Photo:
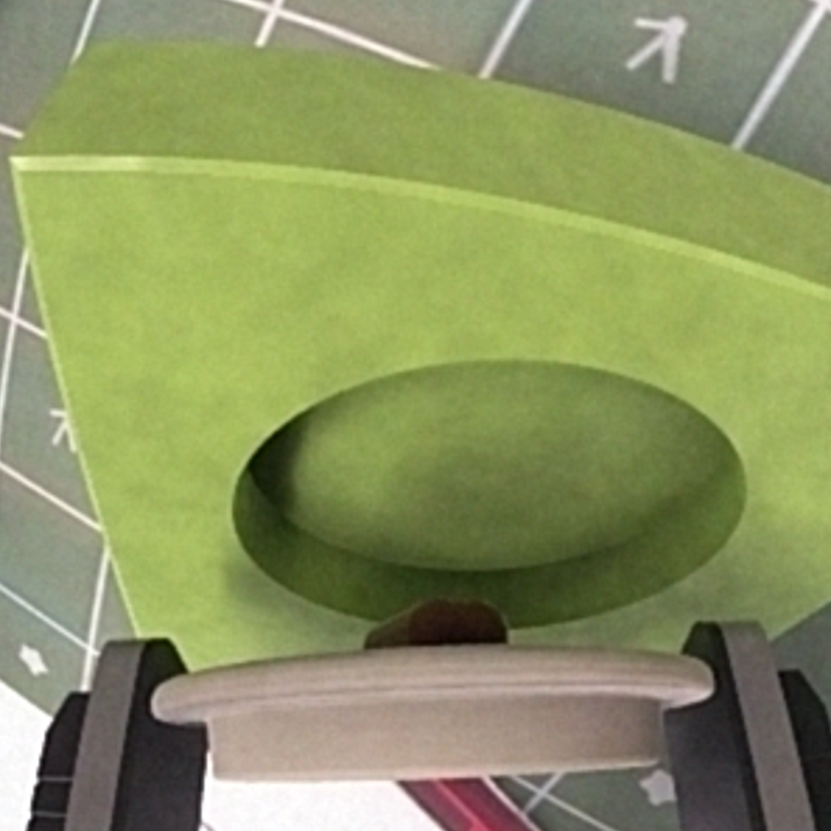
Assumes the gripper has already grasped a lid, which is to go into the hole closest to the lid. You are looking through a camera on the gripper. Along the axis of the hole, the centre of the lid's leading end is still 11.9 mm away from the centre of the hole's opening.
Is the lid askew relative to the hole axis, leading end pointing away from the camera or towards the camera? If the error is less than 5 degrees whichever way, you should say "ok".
Towards

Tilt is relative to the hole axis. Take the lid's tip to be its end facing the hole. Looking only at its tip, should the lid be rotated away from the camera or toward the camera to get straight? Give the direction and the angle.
Away from the camera, 12.2°

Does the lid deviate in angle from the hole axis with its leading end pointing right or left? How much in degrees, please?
0.7 degrees left

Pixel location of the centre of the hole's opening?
[491, 533]

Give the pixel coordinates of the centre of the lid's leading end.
[429, 613]

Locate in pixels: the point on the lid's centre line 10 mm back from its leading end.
[433, 702]

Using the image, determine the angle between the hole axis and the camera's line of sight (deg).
60.4

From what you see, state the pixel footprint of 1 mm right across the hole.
8.2

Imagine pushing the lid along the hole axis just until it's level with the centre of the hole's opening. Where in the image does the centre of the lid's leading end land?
[428, 521]
